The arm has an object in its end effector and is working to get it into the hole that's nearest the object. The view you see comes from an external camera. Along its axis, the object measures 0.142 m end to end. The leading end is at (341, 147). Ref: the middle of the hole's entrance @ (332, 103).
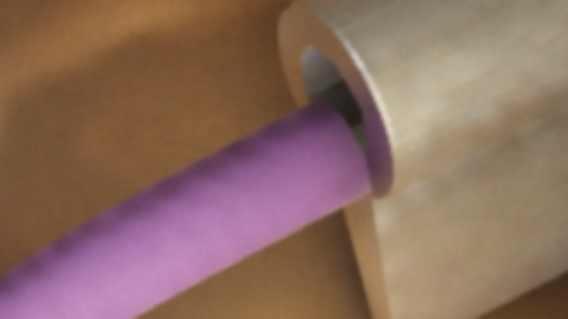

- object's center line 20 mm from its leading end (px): (188, 227)
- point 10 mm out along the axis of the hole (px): (255, 142)
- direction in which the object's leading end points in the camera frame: [0.89, -0.46, 0.03]
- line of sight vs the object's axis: 72°
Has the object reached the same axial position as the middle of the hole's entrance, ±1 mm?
yes
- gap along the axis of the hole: 0.7 mm
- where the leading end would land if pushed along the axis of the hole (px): (346, 145)
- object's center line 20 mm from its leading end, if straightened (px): (188, 225)
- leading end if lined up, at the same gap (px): (327, 106)
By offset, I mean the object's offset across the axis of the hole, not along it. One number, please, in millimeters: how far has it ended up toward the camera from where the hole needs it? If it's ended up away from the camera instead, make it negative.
-2.2 mm
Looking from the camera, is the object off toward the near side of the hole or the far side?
Far side
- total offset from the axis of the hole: 5.5 mm
